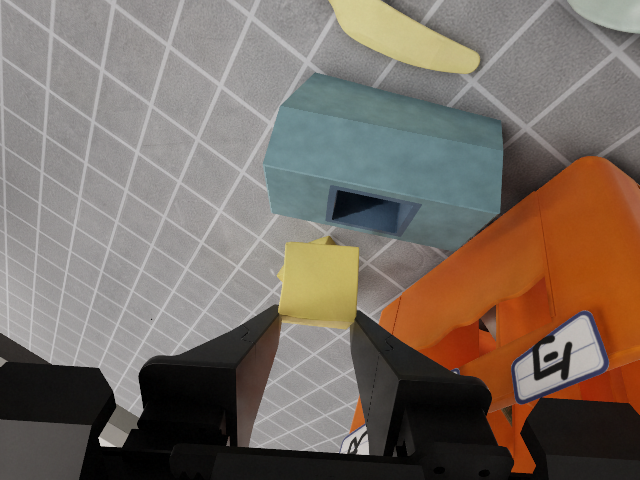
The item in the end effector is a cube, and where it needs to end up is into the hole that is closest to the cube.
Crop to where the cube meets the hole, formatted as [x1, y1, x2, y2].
[230, 180, 480, 430]
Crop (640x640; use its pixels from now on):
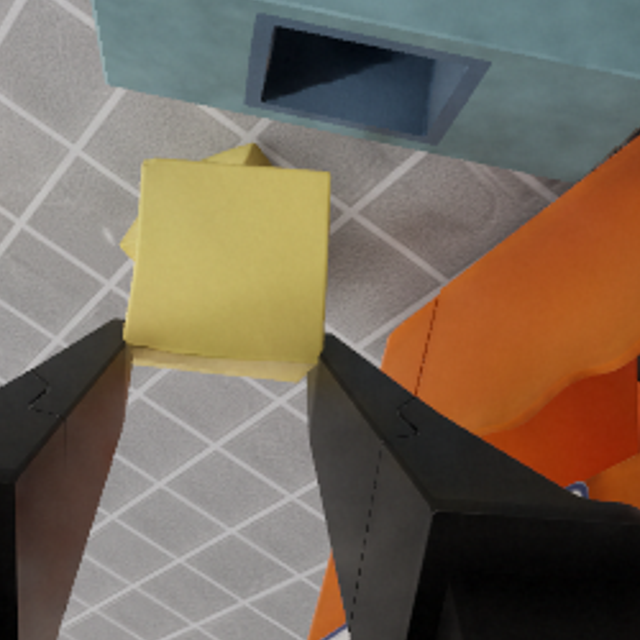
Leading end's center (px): (231,191)
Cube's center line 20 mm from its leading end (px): (224,290)
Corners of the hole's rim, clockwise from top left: (273,24), (469,65), (425,137), (259,102)
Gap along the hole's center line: 24 mm
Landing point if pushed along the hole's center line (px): (254,82)

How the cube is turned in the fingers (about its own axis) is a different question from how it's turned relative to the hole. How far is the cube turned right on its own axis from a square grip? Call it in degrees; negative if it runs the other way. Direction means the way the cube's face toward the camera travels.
2

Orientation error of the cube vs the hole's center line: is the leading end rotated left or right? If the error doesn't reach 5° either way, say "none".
Left

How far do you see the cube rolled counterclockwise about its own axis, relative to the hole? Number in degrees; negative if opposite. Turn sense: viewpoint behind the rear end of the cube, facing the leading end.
-2

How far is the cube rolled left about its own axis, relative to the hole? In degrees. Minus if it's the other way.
-2

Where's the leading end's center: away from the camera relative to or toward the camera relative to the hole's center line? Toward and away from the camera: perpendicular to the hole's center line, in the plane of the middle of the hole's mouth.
Away
